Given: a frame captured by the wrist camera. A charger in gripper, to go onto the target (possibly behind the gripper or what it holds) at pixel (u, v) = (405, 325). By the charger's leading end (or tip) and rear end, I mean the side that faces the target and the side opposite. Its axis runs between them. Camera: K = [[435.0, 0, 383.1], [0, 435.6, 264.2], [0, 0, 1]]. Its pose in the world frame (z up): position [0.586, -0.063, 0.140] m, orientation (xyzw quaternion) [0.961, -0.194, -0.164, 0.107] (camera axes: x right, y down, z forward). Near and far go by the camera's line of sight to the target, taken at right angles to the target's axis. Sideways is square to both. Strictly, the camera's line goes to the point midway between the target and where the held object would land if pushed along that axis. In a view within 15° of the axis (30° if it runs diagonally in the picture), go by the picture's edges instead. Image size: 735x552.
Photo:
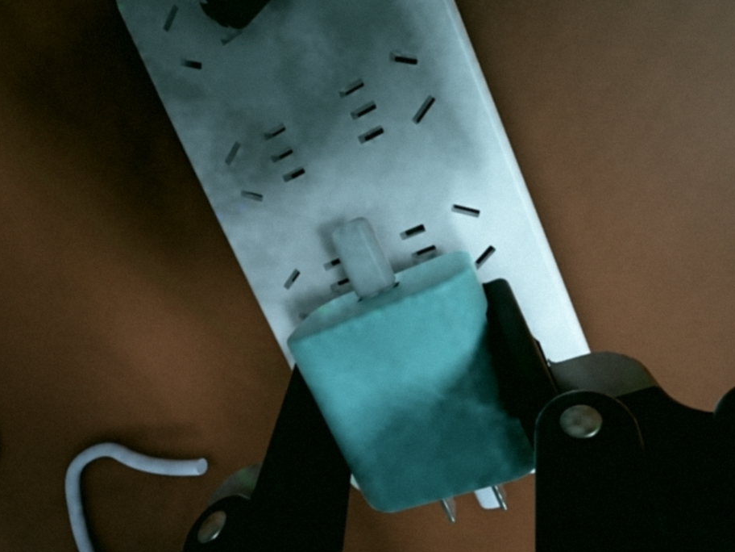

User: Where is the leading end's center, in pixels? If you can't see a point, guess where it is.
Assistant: (422, 349)
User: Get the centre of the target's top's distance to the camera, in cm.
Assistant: 12.7 cm
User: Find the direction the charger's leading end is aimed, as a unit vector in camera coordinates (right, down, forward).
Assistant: [0.16, -0.22, 0.96]
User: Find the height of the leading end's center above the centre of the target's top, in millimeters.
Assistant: 11.9 mm
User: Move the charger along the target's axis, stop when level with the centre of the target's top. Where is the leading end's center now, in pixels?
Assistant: (430, 330)
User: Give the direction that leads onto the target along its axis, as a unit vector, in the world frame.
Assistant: [0.00, 0.00, -1.00]
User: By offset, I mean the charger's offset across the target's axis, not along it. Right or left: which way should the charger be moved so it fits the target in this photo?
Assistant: left
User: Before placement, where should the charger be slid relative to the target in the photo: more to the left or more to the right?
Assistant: It should be slid more to the left.
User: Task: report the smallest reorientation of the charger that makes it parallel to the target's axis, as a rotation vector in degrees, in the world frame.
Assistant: [0, -7, 0]
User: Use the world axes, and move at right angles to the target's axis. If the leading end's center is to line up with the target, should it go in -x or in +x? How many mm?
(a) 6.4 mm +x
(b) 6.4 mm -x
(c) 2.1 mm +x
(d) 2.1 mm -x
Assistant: b
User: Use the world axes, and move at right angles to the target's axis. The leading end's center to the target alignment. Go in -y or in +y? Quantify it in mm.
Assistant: +y, 3.7 mm
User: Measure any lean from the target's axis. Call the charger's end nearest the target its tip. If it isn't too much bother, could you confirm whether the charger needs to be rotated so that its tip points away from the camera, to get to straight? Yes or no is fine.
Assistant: No
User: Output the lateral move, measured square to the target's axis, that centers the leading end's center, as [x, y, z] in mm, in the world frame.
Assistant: [-6.4, 3.7, 0.0]
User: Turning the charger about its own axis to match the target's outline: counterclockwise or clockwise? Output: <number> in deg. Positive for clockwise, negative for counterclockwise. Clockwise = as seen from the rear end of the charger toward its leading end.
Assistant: 0
